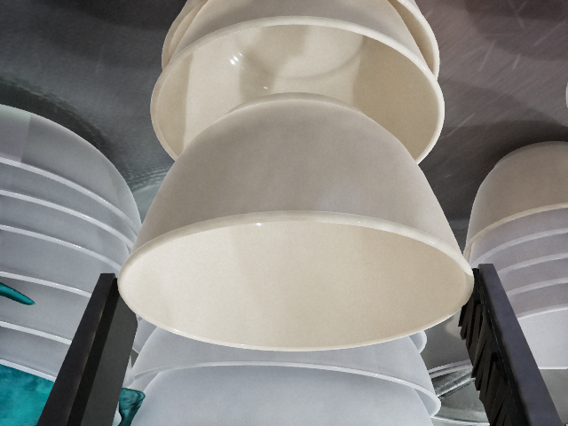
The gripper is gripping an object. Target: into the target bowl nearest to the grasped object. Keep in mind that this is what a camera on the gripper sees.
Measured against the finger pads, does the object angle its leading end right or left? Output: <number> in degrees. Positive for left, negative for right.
-0.5
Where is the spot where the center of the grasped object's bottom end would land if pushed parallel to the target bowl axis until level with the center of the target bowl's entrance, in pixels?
[294, 118]
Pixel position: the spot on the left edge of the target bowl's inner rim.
[157, 127]
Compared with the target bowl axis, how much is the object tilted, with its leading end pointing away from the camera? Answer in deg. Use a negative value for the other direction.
-0.9
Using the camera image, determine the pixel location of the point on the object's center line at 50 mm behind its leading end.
[295, 301]
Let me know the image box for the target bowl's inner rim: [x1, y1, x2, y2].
[157, 25, 438, 200]
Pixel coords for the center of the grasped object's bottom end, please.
[294, 145]
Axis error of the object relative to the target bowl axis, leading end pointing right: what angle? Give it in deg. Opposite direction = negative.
-1.0
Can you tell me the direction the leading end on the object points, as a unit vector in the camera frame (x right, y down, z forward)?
[0.00, -0.88, 0.48]
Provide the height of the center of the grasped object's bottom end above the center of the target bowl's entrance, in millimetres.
10.4 mm
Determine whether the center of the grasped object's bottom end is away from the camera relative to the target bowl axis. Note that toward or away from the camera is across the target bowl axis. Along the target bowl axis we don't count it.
no
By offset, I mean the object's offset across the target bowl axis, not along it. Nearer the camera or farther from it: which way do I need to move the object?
Farther from it.
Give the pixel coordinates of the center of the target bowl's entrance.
[296, 129]
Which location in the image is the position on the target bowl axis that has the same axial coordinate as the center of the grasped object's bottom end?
[296, 156]
